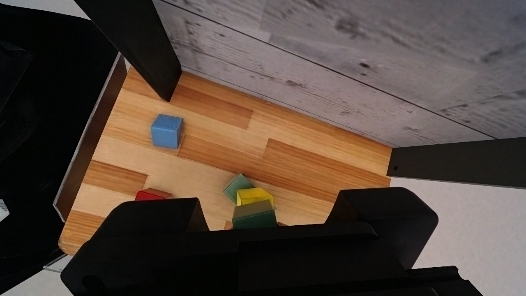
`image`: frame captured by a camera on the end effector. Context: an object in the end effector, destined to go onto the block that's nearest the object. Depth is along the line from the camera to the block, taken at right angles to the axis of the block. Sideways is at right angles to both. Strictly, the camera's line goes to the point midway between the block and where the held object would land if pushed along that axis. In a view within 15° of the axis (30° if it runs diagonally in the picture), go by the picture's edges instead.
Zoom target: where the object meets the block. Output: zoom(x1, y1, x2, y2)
zoom(190, 170, 290, 270)
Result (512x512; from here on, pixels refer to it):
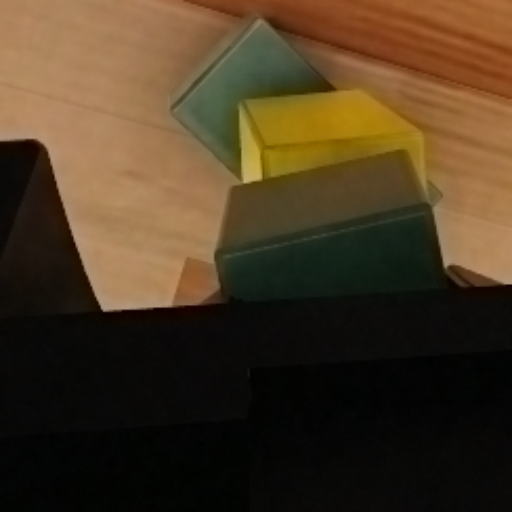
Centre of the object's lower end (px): (335, 254)
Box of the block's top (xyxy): [260, 131, 436, 321]
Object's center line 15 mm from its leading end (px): (339, 293)
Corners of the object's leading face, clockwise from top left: (225, 185), (408, 144), (443, 323), (262, 365)
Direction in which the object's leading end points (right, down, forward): [-0.08, -0.01, 1.00]
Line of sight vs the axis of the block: 17°
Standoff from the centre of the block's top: 11.8 mm
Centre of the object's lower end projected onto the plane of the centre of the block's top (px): (325, 235)
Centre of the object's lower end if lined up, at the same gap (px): (361, 243)
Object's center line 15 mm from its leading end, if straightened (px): (350, 284)
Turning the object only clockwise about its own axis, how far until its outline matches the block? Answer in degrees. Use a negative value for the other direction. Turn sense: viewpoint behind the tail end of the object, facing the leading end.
8
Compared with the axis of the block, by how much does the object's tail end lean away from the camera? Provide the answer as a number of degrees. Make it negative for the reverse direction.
1
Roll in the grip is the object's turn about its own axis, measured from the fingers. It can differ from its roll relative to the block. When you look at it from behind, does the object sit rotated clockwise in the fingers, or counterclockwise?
counterclockwise
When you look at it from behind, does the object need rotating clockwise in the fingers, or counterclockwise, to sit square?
clockwise
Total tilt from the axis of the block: 8°
